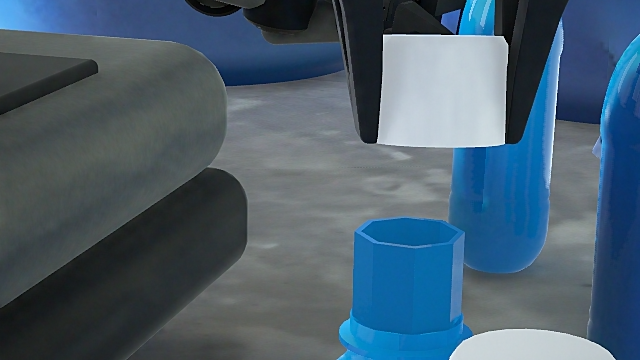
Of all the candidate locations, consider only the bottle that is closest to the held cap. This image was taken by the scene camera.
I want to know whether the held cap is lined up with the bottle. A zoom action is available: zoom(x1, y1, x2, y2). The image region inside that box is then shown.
zoom(280, 0, 640, 360)
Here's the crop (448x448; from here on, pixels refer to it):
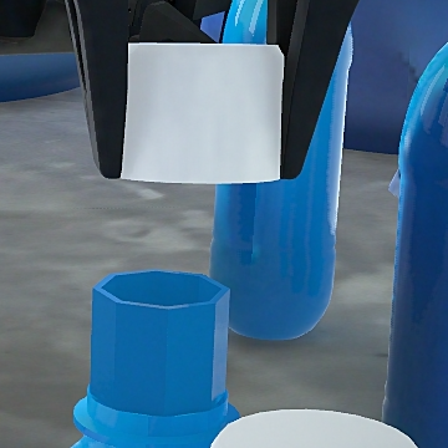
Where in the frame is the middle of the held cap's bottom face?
(196, 176)
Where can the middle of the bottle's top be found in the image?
(161, 288)
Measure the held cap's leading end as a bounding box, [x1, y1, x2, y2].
[112, 169, 281, 183]
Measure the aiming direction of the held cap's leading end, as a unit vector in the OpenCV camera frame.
[-0.01, 0.99, 0.11]
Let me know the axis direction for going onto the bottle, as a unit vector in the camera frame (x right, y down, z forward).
[-0.02, 0.97, 0.26]
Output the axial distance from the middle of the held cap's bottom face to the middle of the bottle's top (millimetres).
22
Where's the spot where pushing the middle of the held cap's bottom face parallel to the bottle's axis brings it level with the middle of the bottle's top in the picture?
(191, 289)
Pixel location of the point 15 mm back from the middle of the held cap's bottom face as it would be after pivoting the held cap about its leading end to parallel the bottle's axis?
(199, 95)
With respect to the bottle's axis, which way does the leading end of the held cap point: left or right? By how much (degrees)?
1° right
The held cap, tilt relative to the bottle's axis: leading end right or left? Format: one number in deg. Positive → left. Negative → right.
-1
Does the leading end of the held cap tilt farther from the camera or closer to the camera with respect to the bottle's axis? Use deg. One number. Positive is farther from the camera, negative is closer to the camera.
-9
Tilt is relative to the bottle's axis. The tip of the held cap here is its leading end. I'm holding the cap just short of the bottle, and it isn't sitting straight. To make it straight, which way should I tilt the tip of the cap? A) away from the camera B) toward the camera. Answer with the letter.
A
